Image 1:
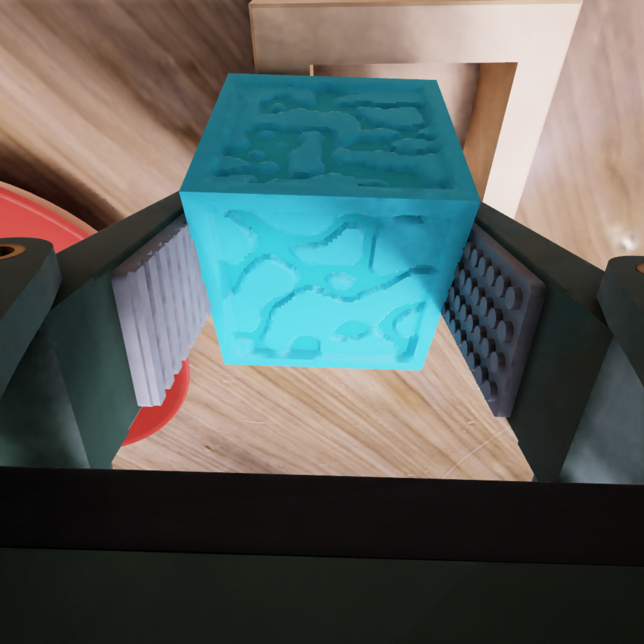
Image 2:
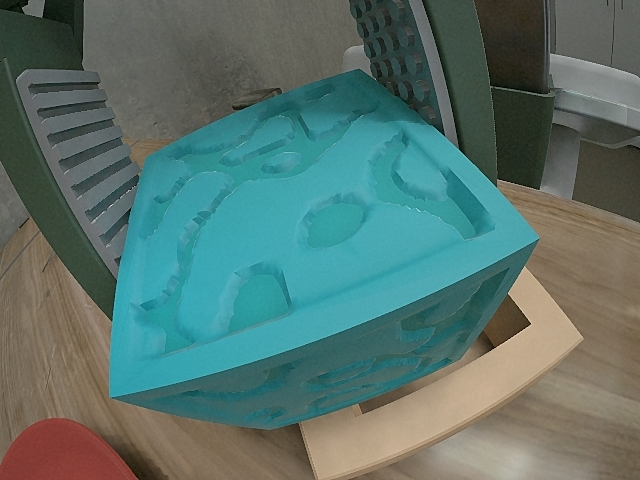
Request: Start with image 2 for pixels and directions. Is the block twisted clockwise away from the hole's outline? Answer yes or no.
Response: Yes

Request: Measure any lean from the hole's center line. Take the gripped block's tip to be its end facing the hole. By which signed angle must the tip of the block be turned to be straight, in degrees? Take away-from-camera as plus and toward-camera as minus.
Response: -8°

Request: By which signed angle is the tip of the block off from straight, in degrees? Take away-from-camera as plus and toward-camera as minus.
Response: +8°

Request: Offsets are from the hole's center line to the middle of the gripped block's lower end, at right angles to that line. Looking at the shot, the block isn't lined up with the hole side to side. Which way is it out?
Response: Left

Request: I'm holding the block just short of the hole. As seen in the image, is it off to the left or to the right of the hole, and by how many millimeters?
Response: To the left, 21 mm

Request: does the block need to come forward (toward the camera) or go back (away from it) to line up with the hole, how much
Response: back, 3 mm
